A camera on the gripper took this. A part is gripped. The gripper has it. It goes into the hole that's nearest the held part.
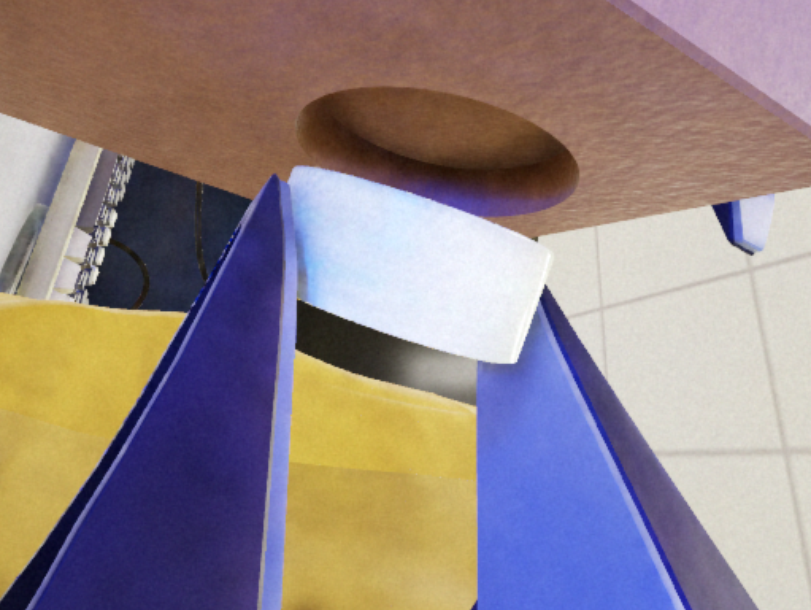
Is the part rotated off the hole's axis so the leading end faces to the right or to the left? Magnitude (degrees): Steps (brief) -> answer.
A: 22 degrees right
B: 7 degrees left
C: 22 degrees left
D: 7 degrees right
Leading end at (422, 212)
10 mm back along its center line: (403, 269)
If it were straight, that would be at (410, 270)
The difference has a component of 7.3 px to the left
At about 6.09 px/mm, that's 7.3 / 6.09 = 1.2 mm
Its back end leans asin(1.2 / 10) = 7° that way, so its leading end points to the right
So: D
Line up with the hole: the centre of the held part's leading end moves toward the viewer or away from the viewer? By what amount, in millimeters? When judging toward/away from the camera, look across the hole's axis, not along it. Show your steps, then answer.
Leading end at (422, 212), hole at (432, 166)
Gap along the axis ≈ 8.8 mm
Pushed straight in, it lands at (432, 164)
Its miss has a component of 1.6 px toward the viewer
Scale that way ≈ 2.27 px/mm
Offset = 1.6 / 2.27 = 0.7 mm
So: 0.7 mm away
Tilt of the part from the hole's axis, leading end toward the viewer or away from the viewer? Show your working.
Leading end at (422, 212)
10 mm back along its center line: (403, 269)
If it were straight, that would be at (410, 270)
The difference has a component of 2.6 px away from the viewer
At about 1.22 px/mm, that's 2.6 / 1.22 = 2.1 mm
Its back end leans asin(2.1 / 10) = 12° that way, so its leading end points toward the viewer
So: Toward
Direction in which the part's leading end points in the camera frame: [0.32, -0.95, 0.01]
